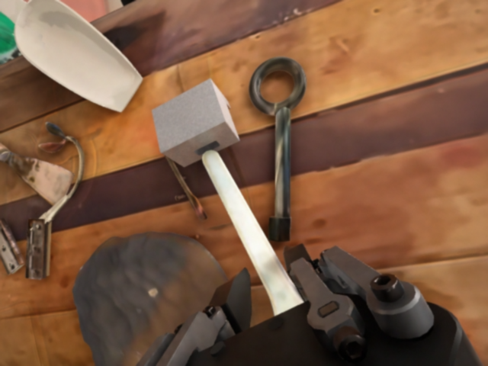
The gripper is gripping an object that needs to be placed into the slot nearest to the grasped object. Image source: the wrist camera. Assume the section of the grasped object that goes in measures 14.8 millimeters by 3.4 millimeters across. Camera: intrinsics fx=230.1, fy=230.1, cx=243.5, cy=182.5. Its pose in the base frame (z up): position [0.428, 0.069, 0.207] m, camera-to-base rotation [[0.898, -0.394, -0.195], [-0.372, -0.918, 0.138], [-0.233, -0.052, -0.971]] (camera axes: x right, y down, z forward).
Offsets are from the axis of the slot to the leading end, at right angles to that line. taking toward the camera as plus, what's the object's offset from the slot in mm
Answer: +2.2 mm

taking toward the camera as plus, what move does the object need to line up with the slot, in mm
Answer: -2.2 mm

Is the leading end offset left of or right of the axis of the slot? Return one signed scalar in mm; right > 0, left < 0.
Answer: -0.7

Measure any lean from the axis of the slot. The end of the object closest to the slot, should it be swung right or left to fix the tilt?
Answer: It should be swung right.

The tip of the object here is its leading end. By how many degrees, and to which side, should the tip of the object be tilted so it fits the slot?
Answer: 11° to the right

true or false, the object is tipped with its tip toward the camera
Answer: true

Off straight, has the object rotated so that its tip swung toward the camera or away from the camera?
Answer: Toward the camera

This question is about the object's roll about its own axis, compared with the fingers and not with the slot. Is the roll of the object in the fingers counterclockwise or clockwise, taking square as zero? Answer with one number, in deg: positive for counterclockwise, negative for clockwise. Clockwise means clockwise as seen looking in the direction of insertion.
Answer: -16

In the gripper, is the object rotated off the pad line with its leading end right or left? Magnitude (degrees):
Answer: 1 degree left

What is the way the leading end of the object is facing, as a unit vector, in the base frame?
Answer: [-0.13, 0.99, -0.04]

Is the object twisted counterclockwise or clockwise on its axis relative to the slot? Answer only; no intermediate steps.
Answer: Clockwise

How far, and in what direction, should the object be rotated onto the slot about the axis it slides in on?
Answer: 19 degrees counterclockwise

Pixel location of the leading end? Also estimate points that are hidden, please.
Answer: (207, 151)

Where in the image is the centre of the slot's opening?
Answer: (207, 148)

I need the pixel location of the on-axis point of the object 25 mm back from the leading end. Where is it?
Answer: (221, 178)

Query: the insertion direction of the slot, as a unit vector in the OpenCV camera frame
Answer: [-0.30, -0.88, 0.37]

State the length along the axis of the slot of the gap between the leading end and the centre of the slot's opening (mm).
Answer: 4.3

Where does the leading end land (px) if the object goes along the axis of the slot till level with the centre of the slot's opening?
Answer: (205, 147)
